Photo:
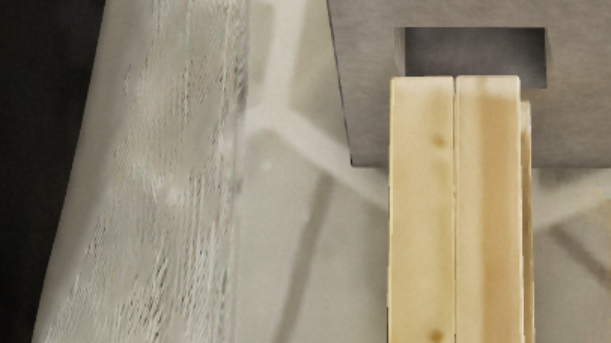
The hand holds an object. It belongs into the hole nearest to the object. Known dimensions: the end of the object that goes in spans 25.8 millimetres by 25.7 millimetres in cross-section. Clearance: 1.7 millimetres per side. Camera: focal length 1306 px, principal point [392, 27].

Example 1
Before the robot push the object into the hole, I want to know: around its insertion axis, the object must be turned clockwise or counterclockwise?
Clockwise

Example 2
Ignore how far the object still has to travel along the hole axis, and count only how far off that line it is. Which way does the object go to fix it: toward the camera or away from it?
Toward the camera, 13 mm.

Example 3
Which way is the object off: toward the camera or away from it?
Away from the camera, 13 mm.

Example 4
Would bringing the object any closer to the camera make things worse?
No

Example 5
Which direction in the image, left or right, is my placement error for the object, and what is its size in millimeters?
Left, 2 mm

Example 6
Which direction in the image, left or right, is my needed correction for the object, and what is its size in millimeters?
Right, 2 mm

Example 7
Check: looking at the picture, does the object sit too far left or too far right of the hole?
Too far left
